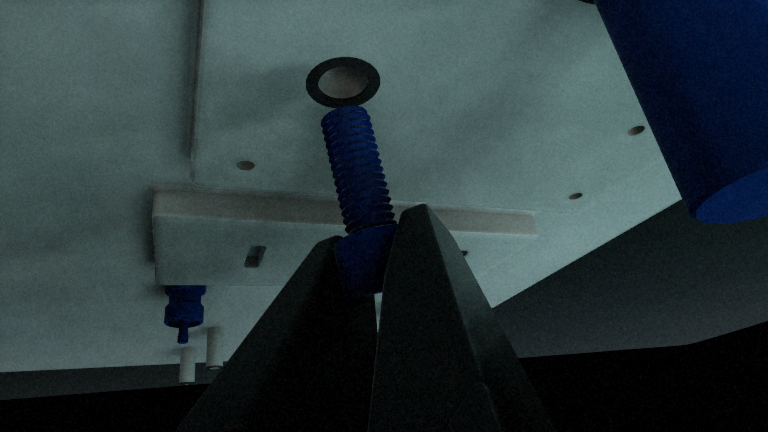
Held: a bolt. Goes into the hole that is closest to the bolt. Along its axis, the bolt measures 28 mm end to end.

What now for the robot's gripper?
Tilt the bolt's tail end 7 degrees to the left and 12 degrees toward the viewer, pivoting on its leading end. Move the bolt 2.3 mm away from the viewer. Then push it straight in.
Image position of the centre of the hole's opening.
[343, 84]
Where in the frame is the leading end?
[344, 118]
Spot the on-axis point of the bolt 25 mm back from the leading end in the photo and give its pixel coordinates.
[380, 265]
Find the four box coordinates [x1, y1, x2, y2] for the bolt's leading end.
[320, 105, 368, 130]
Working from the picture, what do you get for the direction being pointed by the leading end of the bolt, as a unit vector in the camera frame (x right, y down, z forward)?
[-0.24, -0.94, 0.25]
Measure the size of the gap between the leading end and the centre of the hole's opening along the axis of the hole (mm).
9.2 mm
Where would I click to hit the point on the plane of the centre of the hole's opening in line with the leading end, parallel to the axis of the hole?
[340, 75]
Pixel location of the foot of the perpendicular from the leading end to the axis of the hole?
[348, 126]
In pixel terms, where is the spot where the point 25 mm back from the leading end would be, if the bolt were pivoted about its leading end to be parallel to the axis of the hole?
[360, 259]
